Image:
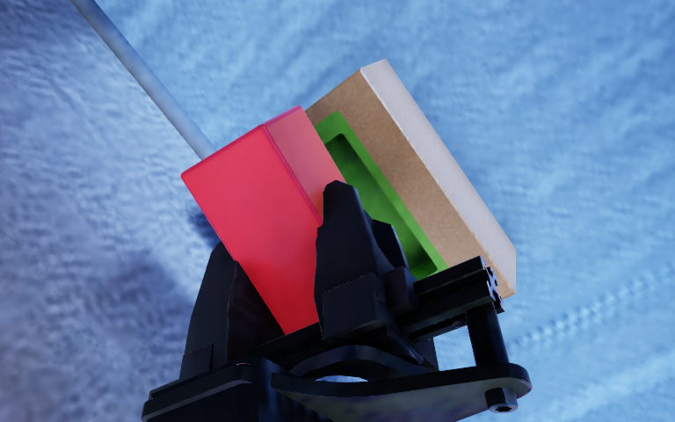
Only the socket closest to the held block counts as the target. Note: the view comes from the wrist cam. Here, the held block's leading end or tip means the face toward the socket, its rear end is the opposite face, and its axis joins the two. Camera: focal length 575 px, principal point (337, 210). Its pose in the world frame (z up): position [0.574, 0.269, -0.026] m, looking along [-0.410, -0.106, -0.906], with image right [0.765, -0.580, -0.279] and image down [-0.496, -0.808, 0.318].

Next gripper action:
Twist the held block 5.8° counterclockwise, as seen from its rear end. Move the held block 7.3 mm right and 14.4 mm toward the bottom of the picture. Then slide it straight in.
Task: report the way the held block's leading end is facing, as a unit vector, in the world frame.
[0.00, 0.02, -1.00]
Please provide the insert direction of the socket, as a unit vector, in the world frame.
[0.00, 0.00, -1.00]
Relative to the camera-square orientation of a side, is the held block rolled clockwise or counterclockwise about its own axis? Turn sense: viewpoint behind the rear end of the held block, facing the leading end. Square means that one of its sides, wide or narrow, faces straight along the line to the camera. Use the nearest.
Clockwise
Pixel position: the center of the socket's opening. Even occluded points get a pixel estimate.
(357, 222)
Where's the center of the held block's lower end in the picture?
(312, 209)
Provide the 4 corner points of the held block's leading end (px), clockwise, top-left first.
(226, 148), (300, 102), (399, 271), (322, 304)
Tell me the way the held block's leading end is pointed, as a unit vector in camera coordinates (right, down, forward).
[0.27, -0.34, 0.90]
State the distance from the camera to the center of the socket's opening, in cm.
21.1 cm
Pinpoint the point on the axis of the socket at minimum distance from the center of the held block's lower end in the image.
(334, 254)
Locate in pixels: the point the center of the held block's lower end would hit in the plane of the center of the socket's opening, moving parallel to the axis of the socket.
(338, 183)
